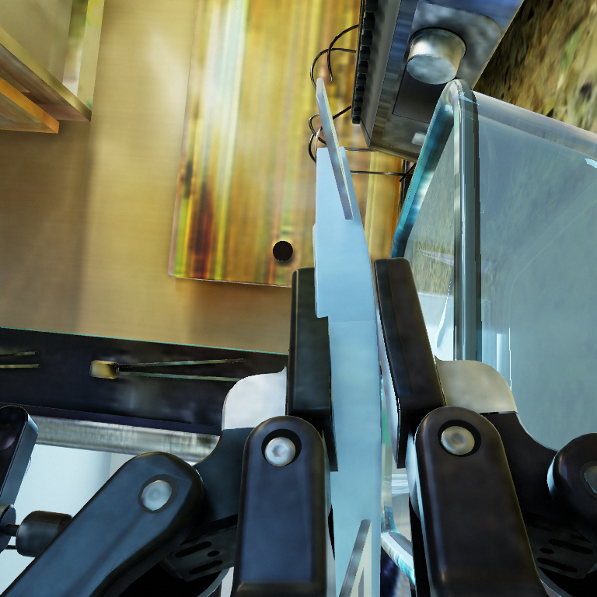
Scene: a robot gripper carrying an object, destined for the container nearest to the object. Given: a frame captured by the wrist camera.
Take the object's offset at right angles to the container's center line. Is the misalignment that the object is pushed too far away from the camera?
No

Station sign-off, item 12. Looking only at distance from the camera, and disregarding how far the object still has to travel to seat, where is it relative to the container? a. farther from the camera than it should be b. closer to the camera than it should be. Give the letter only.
b

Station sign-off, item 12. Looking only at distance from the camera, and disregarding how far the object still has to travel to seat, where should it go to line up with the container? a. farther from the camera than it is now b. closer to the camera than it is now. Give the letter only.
a

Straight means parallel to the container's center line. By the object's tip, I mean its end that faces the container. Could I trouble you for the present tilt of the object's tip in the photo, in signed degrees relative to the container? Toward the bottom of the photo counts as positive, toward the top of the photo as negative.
-7.4°

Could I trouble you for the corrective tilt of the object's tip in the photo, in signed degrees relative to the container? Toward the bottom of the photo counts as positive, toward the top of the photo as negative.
+7.4°

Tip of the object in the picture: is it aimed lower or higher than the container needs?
higher

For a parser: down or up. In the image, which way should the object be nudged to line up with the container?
up

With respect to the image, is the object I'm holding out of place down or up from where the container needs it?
down
